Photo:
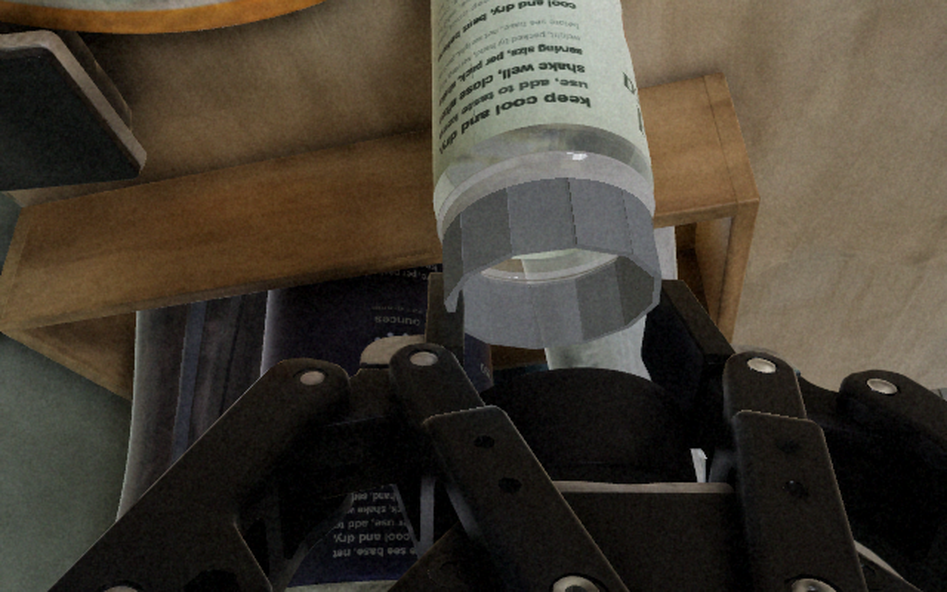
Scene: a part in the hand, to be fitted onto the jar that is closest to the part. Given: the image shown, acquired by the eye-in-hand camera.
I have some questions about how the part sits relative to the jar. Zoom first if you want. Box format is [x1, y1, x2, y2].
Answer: [310, 130, 740, 560]
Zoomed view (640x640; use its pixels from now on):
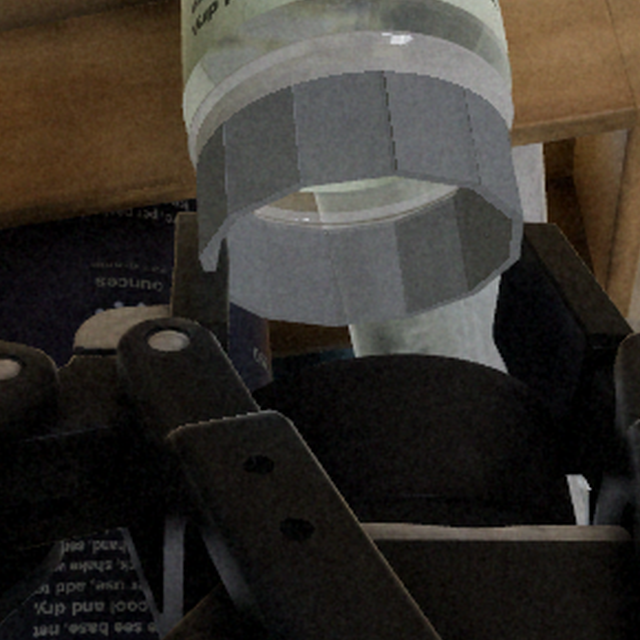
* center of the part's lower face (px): [378, 452]
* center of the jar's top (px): [362, 257]
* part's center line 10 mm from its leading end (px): [386, 518]
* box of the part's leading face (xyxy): [205, 352, 555, 531]
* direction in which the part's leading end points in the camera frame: [-0.02, -0.76, 0.65]
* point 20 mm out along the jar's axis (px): [379, 400]
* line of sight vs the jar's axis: 62 degrees
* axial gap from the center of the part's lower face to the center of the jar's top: 20.2 mm
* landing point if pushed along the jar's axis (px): [364, 321]
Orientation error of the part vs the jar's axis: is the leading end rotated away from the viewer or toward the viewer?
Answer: away
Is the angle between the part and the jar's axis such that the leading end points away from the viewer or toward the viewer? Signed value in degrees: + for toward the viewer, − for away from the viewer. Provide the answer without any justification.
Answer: -12
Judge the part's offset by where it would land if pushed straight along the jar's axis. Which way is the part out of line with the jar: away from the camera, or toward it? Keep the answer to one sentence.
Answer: It is out of line away from the camera.
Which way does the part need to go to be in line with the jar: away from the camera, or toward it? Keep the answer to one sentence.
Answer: It needs to go toward the camera.
